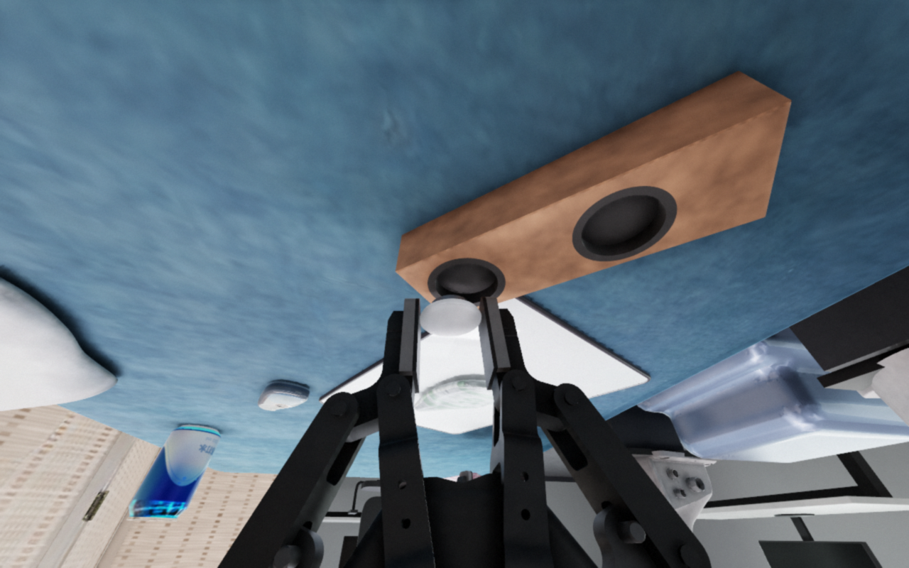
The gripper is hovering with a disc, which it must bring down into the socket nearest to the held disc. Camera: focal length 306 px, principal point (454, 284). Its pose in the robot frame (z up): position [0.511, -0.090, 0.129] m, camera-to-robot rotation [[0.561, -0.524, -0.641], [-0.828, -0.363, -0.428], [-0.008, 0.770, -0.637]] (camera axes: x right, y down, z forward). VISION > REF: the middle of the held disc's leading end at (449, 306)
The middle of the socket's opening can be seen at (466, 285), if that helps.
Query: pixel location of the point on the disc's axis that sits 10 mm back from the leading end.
(450, 323)
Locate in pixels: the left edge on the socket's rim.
(435, 285)
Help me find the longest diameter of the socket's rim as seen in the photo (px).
63
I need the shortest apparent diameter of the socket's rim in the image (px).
40
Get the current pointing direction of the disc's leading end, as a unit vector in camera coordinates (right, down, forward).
[-0.06, -0.78, 0.62]
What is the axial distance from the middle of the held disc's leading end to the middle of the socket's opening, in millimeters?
13.8
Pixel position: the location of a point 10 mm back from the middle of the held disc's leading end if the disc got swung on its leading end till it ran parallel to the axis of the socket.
(449, 323)
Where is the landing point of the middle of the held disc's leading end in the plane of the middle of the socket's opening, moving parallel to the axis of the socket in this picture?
(450, 284)
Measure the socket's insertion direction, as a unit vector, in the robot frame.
[0.00, 0.00, -1.00]
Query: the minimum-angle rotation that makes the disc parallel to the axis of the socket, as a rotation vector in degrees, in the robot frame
[-4, -1, 0]
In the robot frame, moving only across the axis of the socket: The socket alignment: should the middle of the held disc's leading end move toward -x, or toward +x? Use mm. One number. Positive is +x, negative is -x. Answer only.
4.4
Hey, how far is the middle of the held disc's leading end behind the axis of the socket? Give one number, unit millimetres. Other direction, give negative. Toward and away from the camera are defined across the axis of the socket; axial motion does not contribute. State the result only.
-0.4
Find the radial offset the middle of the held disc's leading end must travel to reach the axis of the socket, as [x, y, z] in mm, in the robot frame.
[4.4, -7.1, 0.0]
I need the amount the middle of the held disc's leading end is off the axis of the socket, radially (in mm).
8.3
